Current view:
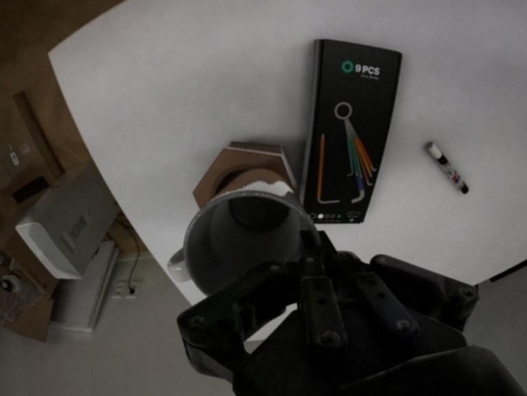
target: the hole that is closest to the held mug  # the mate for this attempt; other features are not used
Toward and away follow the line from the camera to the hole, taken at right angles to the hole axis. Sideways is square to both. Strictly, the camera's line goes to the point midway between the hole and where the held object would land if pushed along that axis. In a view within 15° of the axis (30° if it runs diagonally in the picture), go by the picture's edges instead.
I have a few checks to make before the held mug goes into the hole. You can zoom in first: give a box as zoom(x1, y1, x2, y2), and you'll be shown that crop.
zoom(190, 70, 380, 260)
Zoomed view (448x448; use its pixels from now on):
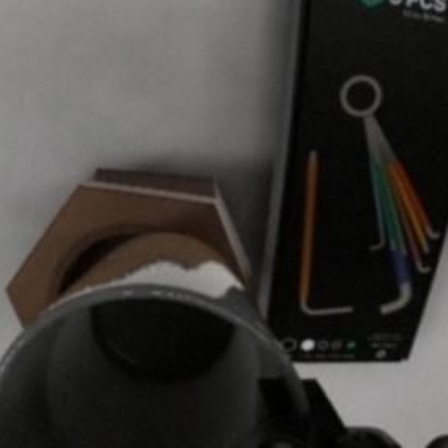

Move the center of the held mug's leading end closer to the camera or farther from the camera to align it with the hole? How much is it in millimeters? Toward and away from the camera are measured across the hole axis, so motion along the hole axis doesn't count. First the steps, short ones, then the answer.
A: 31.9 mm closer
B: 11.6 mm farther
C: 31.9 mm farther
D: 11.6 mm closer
Leading end at (163, 309), hole at (131, 310)
Gap along the axis ≈ 14.5 mm
Pushed straight in, it lands at (167, 301)
Its miss has a component of 23.6 px closer to the camera
Scale that way ≈ 2.03 px/mm
Offset = 23.6 / 2.03 = 11.6 mm
Answer: B

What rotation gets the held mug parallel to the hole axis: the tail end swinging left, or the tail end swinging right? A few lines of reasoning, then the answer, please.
Leading end at (163, 309)
50 mm back along its center line: (158, 346)
If it were straight, that would be at (150, 344)
The difference has a component of 8.7 px right
At about 2.7 px/mm, that's 8.7 / 2.7 = 3.2 mm
Its tail end leans asin(3.2 / 50) = 4° that way, so its leading end points left
Answer: Left

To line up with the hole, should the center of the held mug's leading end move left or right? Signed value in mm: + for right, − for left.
-13.5

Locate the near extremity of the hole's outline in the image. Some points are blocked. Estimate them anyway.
(164, 242)

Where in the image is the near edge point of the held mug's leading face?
(198, 240)

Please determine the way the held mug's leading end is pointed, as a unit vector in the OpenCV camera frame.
[0.02, -0.26, 0.96]

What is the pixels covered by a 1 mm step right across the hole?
2.1
